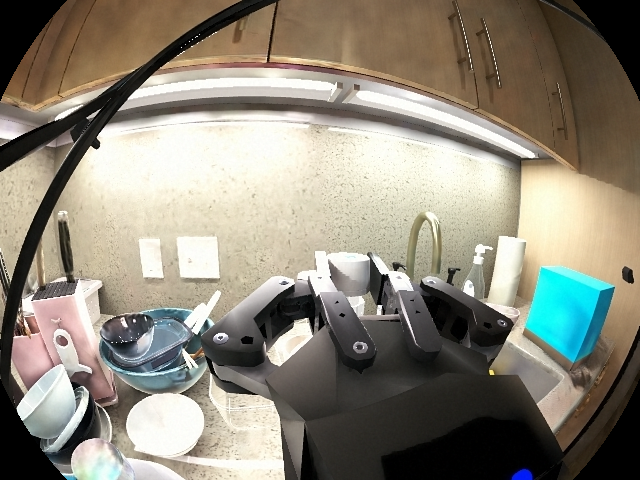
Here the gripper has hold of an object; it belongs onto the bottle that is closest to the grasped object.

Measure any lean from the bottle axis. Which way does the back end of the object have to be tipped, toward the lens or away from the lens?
Toward the lens
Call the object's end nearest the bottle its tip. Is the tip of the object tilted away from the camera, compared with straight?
No
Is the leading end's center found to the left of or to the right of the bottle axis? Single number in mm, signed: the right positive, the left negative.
0.1
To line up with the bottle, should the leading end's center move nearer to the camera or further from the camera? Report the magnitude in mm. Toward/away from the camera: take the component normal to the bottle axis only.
nearer, 1.9 mm
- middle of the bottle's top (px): (345, 299)
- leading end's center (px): (346, 289)
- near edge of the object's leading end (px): (345, 297)
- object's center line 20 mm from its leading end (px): (347, 260)
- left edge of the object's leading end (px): (322, 287)
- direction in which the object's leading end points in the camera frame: [-0.03, 0.99, 0.12]
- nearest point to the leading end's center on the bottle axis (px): (346, 289)
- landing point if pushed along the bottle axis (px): (345, 298)
